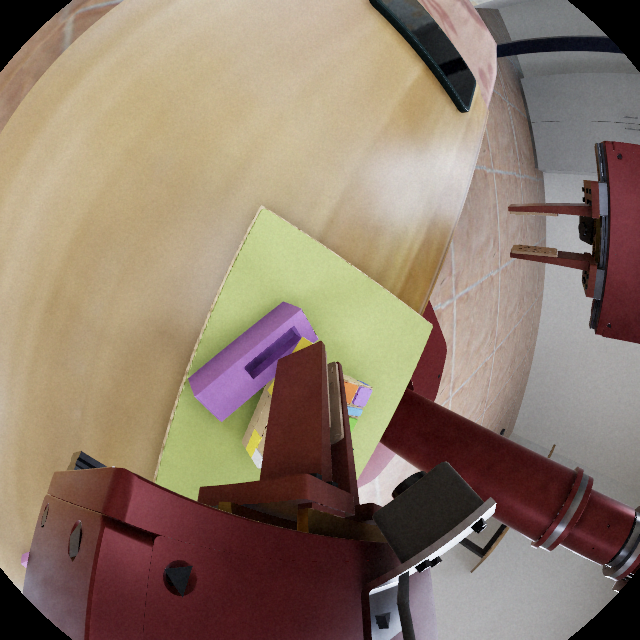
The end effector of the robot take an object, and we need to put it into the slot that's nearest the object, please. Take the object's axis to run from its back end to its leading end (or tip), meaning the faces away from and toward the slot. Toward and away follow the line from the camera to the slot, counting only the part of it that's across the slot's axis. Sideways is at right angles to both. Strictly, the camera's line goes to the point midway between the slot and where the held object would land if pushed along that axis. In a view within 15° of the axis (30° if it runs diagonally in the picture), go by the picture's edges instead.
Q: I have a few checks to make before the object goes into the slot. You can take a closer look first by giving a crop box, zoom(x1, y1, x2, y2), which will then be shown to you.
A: zoom(220, 290, 360, 430)
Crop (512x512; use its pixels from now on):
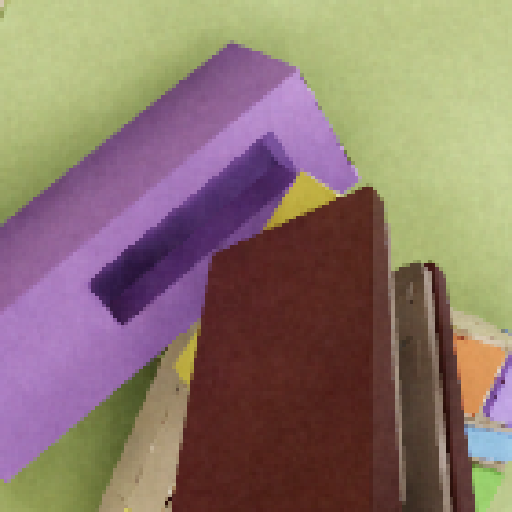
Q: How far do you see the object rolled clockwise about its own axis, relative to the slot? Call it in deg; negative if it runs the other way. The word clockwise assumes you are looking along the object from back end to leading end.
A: -22
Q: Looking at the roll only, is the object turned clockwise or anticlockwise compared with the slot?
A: anticlockwise
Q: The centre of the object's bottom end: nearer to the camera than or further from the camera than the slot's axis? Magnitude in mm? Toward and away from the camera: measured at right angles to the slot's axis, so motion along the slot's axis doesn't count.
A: further, 9 mm
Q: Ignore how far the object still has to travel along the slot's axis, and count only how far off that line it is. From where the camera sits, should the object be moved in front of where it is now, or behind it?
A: in front
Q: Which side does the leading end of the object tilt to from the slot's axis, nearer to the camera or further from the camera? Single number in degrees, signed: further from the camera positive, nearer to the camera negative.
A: 0
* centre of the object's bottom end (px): (257, 281)
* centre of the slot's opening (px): (196, 228)
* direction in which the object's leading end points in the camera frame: [-0.51, -0.28, 0.81]
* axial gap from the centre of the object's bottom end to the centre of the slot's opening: 7 mm
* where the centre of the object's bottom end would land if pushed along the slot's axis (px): (234, 263)
